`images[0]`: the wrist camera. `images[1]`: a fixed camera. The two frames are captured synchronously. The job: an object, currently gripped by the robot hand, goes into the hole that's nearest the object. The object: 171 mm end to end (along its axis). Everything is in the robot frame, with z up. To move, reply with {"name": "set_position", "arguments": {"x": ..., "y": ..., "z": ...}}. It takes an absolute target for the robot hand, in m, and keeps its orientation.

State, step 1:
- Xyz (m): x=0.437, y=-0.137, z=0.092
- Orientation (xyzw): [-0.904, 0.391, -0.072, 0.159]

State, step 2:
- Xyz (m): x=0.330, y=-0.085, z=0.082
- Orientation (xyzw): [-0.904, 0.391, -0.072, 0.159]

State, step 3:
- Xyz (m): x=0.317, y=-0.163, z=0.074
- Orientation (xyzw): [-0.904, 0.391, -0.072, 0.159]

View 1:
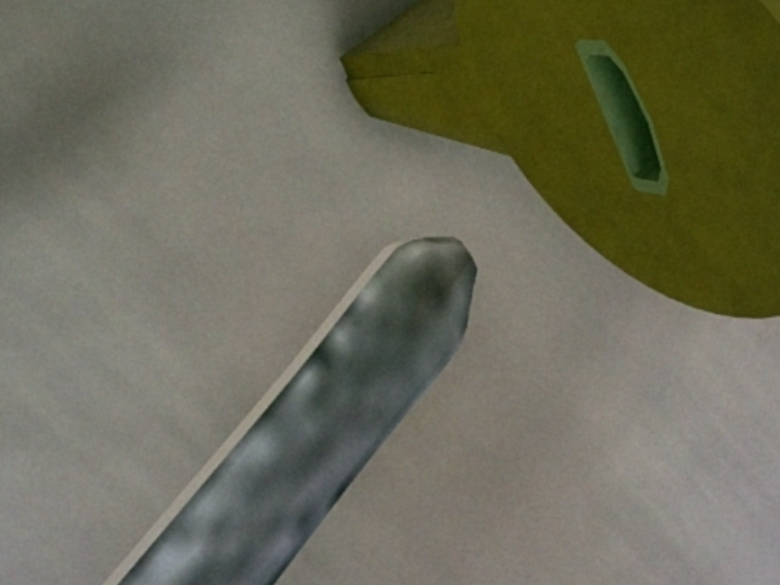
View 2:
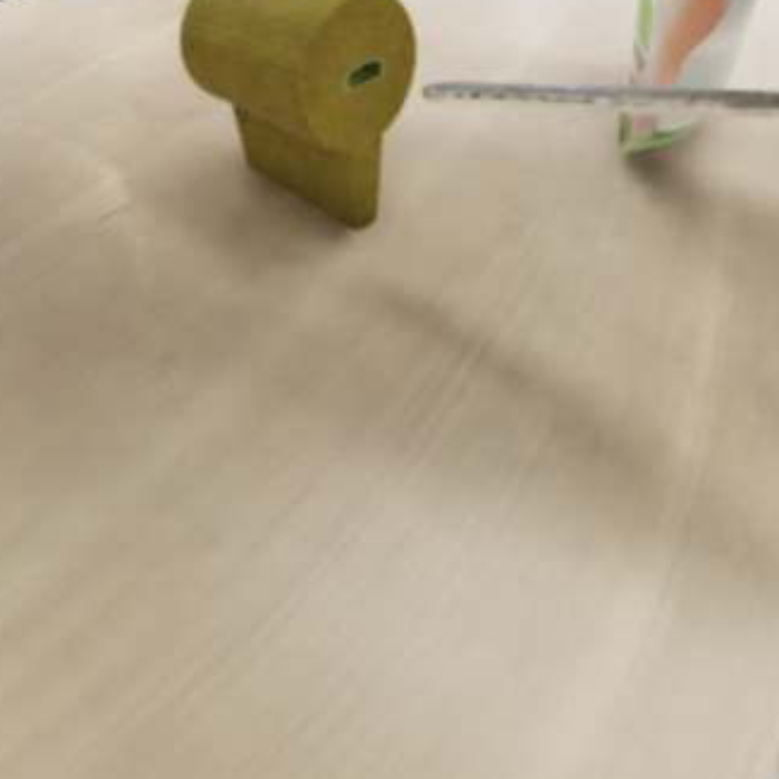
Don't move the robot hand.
{"name": "set_position", "arguments": {"x": 0.317, "y": -0.163, "z": 0.074}}
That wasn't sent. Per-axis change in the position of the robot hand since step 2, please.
x=-0.013, y=-0.078, z=-0.008
